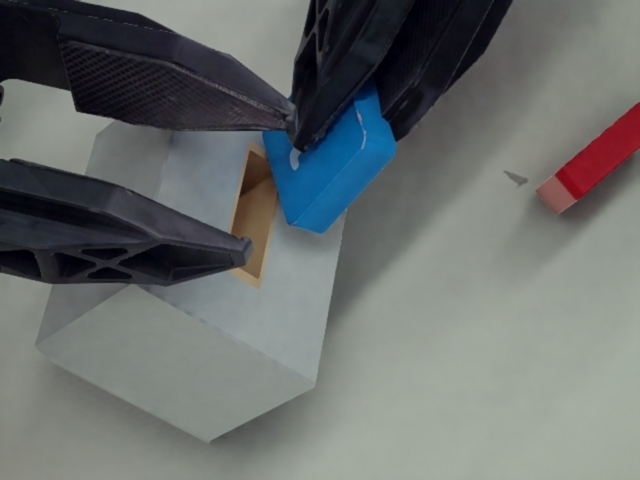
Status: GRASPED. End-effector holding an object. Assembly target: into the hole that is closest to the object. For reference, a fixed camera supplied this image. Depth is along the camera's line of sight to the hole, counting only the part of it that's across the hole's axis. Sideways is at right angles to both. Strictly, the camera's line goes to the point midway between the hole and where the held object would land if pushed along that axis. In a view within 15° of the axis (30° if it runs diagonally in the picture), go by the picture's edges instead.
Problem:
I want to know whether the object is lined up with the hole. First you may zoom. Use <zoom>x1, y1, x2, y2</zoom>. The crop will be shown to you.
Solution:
<zoom>170, 50, 440, 320</zoom>
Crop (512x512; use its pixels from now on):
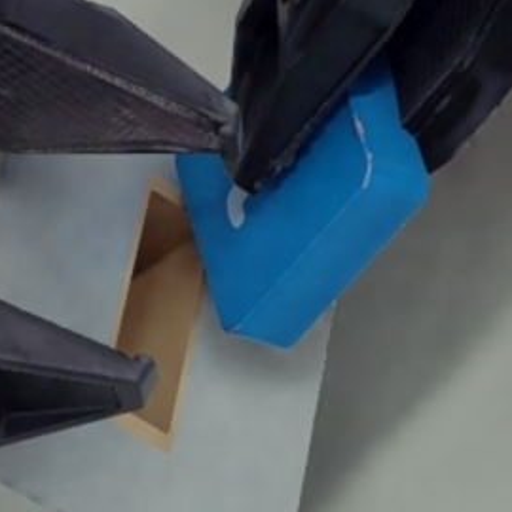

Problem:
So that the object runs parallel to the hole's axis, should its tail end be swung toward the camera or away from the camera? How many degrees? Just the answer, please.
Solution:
Toward, 9°

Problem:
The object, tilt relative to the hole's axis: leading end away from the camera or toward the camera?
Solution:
Toward

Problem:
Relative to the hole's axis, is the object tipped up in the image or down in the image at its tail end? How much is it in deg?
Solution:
Up, 13°

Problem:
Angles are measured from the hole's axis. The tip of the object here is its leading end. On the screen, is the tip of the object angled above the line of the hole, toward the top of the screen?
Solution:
No

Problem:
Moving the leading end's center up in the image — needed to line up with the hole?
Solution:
No

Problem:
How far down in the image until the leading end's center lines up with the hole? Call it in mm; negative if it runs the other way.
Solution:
1.4

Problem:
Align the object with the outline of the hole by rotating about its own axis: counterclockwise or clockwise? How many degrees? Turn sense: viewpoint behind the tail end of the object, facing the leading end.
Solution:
Clockwise, 16°

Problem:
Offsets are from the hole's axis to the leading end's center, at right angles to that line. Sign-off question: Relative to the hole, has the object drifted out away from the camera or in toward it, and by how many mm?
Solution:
Out away from the camera, 11.5 mm
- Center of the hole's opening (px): [159, 309]
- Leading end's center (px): [225, 254]
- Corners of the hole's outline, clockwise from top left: [151, 188], [212, 227], [168, 435], [103, 397]
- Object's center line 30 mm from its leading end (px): [363, 97]
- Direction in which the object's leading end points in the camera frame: [-0.57, 0.61, 0.55]
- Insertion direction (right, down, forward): [-0.63, 0.38, 0.68]
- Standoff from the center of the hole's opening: 3.9 mm
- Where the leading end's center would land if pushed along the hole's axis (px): [206, 266]
